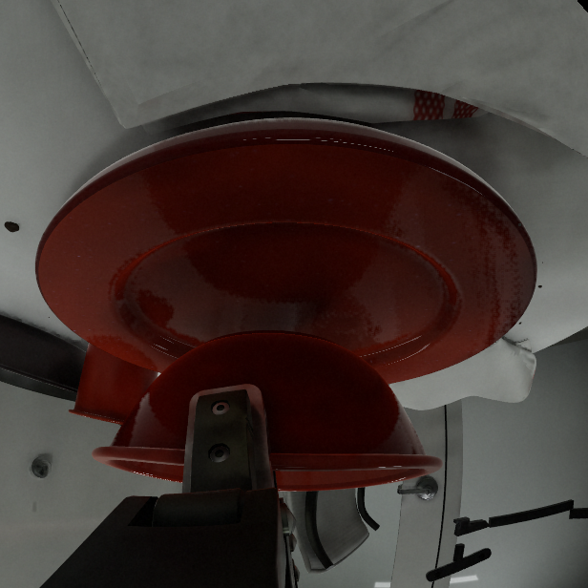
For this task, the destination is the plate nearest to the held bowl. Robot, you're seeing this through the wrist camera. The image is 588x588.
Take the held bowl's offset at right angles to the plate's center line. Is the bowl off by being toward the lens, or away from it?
Away from the lens, 12.0 mm.

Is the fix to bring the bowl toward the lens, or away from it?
Toward the lens, 12.0 mm.

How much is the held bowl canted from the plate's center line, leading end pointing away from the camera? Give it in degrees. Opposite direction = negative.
11.0

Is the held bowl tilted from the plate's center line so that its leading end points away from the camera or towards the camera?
away

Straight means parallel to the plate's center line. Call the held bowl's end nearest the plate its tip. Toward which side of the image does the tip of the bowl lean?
Left

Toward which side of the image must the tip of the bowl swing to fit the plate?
Right
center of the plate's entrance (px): [293, 343]
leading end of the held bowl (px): [272, 374]
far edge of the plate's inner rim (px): [287, 385]
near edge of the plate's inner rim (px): [310, 160]
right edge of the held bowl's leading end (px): [356, 374]
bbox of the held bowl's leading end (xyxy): [186, 329, 357, 401]
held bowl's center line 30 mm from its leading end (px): [270, 426]
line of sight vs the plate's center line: 71.6°
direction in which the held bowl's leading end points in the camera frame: [0.09, -0.80, 0.59]
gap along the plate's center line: 14.5 mm
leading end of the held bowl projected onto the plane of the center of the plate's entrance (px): [273, 349]
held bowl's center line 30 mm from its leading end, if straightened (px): [268, 427]
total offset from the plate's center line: 16.1 mm
